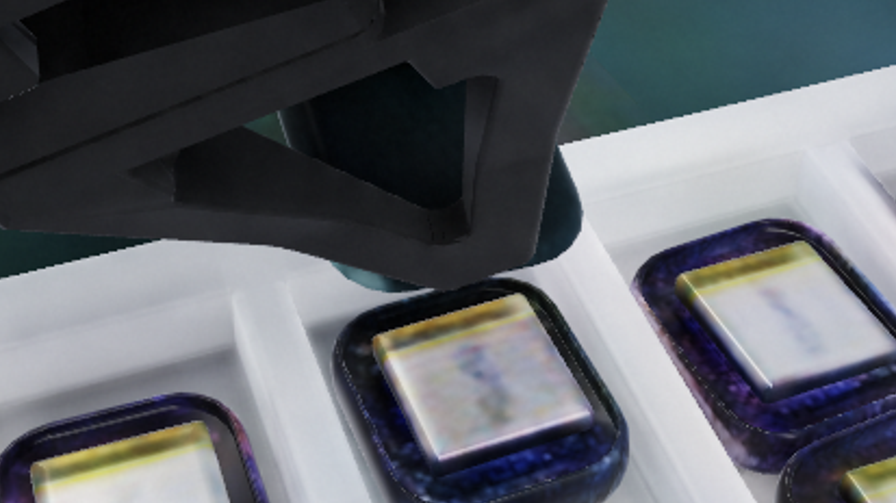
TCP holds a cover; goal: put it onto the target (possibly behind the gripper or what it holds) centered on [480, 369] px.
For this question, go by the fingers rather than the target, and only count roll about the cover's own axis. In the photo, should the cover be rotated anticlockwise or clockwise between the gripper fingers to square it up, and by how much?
It should be rotated 7° clockwise between the fingers.
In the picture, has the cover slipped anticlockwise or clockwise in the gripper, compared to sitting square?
anticlockwise
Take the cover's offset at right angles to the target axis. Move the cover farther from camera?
No
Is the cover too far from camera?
Yes
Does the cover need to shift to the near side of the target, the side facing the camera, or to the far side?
near
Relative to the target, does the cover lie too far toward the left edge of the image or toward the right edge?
It lies too far toward the left edge.
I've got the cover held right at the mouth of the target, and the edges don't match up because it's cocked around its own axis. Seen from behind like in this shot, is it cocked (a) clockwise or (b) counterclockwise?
a
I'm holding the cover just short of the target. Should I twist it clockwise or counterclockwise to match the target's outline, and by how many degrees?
Counterclockwise, 3 degrees.
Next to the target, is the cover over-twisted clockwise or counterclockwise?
clockwise
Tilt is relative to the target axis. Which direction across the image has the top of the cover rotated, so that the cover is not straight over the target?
Right
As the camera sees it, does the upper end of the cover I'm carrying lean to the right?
Yes
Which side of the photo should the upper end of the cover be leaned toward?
The left.
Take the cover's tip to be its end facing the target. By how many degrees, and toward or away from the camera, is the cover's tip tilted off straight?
12 degrees, away from the camera.
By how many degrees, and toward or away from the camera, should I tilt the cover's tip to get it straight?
12 degrees, toward the camera.
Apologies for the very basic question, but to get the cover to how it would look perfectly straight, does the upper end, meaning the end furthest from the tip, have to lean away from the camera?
Yes
